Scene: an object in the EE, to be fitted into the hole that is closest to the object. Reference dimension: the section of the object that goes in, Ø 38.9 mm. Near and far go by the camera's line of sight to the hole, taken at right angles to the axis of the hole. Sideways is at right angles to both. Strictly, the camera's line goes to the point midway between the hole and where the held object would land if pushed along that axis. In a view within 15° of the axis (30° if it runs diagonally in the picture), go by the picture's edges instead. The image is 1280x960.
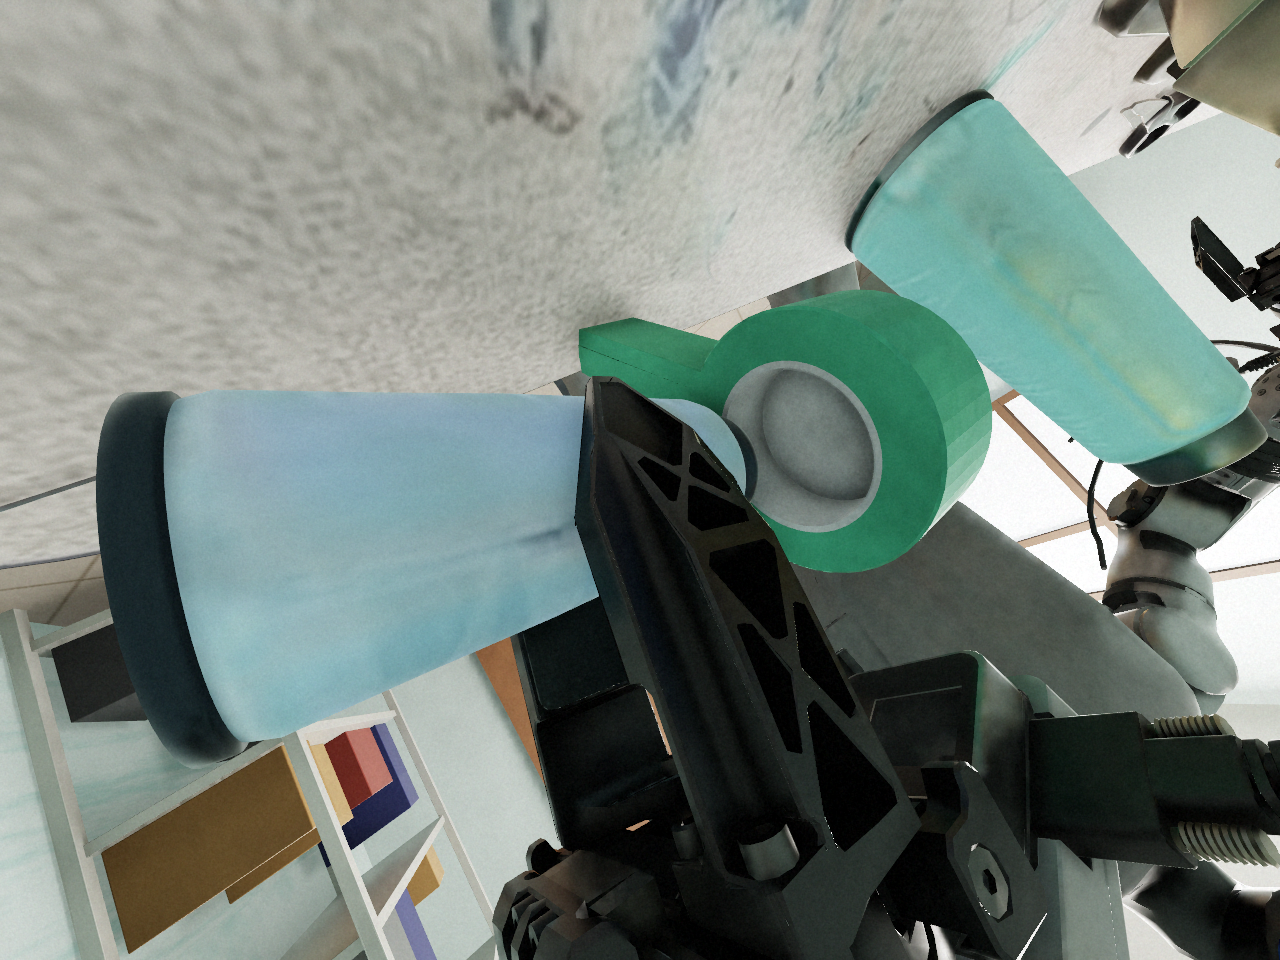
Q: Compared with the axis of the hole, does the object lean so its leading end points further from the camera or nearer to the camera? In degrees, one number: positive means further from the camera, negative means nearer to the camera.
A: 4

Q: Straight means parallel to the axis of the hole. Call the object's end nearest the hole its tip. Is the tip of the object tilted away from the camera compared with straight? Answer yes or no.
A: yes

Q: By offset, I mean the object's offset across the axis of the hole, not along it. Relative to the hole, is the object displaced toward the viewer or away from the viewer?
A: Away from the viewer

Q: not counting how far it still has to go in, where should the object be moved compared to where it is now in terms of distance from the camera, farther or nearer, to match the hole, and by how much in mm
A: nearer, 21 mm

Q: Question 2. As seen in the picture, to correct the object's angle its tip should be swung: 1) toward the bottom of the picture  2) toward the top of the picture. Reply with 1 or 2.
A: 2

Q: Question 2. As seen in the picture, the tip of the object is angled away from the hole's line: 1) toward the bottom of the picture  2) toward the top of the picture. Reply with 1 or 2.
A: 1

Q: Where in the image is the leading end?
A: [720, 466]

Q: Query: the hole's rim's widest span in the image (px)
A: 168

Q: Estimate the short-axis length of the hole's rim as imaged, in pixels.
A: 136

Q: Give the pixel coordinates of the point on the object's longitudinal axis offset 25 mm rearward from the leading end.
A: [648, 481]

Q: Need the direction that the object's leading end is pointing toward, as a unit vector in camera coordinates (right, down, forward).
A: [0.80, -0.16, 0.57]

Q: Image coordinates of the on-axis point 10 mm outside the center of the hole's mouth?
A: [764, 465]

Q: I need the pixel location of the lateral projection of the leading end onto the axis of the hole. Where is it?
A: [782, 455]

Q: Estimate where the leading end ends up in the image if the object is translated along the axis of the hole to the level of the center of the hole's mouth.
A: [726, 463]

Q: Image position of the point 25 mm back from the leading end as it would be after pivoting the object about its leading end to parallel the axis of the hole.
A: [653, 502]
